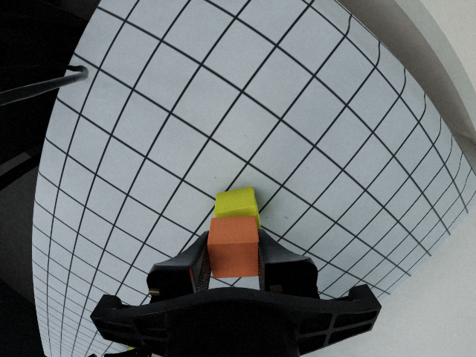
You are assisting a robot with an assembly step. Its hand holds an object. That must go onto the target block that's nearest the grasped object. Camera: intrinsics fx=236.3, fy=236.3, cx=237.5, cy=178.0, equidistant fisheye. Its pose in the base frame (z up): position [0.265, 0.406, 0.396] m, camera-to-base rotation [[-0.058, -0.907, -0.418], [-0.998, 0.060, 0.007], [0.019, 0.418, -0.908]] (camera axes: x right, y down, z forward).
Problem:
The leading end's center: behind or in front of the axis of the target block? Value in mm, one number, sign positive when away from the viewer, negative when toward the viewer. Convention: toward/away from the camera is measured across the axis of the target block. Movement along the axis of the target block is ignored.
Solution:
3.5
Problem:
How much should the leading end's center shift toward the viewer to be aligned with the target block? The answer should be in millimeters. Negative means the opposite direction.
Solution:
3.5
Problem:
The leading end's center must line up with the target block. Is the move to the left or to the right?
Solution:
Right
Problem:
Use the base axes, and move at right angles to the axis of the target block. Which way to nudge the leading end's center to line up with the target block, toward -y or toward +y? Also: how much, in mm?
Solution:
4.0 mm -y
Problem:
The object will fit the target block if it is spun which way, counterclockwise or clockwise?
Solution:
counterclockwise
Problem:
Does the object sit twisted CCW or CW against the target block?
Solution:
It sits twisted 8.9° CW.
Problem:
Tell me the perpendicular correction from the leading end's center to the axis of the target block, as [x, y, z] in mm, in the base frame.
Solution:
[3.3, -4.0, 0.0]
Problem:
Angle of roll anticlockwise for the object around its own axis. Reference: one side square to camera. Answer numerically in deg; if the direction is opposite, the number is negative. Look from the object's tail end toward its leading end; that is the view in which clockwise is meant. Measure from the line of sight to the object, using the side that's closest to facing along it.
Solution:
3.6
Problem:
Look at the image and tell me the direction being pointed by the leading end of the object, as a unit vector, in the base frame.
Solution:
[-0.03, 0.00, -1.00]
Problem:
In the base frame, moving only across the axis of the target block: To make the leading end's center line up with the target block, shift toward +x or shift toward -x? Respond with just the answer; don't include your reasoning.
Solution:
+x
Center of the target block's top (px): [239, 226]
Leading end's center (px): [234, 233]
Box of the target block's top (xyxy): [213, 205, 263, 245]
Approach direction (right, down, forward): [-0.02, -0.42, 0.91]
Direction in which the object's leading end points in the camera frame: [-0.01, -0.39, 0.92]
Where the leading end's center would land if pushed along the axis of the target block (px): [234, 230]
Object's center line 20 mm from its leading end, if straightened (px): [234, 250]
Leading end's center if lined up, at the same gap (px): [239, 230]
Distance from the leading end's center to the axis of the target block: 5.2 mm
